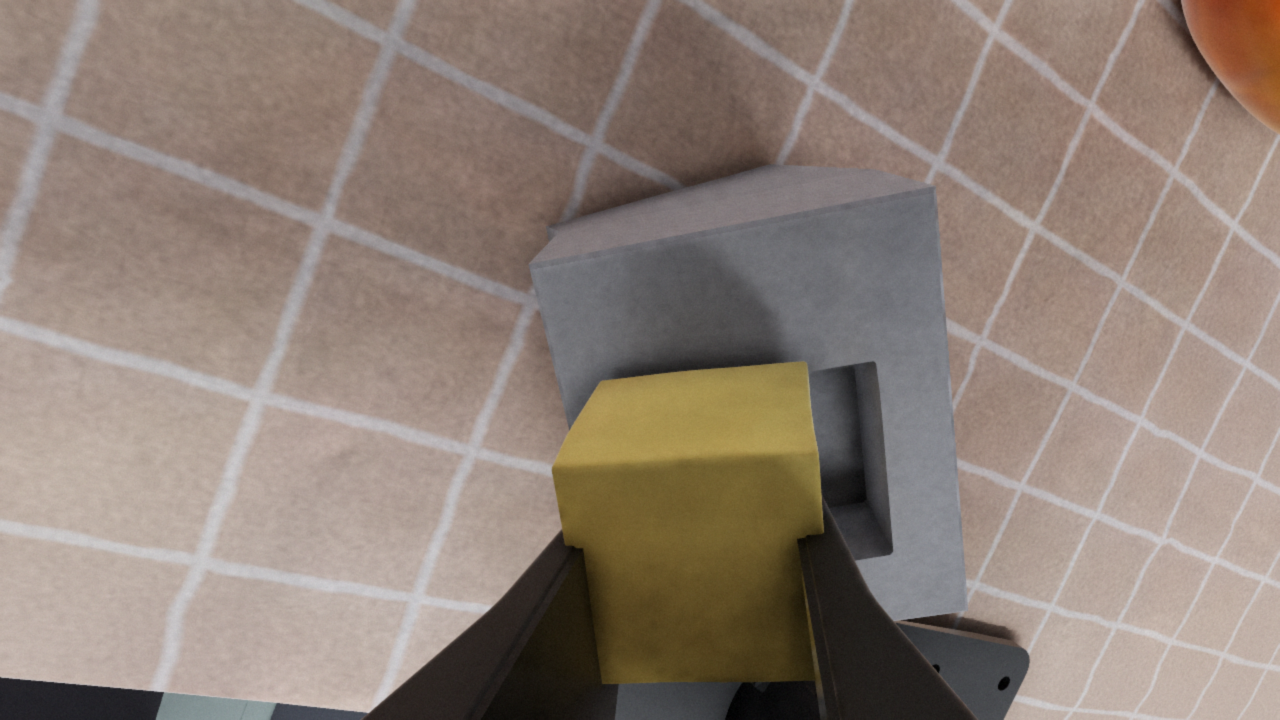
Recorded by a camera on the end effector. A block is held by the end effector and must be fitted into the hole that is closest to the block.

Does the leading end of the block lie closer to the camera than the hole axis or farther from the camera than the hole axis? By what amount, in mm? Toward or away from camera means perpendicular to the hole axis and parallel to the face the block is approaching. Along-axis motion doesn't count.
closer, 8.6 mm

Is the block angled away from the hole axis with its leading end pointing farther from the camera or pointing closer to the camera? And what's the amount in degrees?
farther, 2°

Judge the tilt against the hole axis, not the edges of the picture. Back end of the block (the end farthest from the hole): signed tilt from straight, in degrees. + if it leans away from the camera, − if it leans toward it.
-2°

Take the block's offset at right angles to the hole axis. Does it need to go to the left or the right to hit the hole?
right

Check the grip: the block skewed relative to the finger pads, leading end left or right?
left

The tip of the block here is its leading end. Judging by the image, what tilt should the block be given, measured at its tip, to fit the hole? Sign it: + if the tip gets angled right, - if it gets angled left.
-5°

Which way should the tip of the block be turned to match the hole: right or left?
Left

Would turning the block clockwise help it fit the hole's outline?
No.

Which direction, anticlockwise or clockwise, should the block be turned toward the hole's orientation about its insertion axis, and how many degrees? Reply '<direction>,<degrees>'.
anticlockwise,4
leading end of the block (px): (710, 465)
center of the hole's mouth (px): (778, 480)
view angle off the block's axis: 25°
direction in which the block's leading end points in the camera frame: [0.13, -0.30, 0.95]
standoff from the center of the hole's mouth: 6.4 mm
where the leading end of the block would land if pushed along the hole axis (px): (708, 450)
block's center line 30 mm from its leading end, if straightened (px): (721, 564)
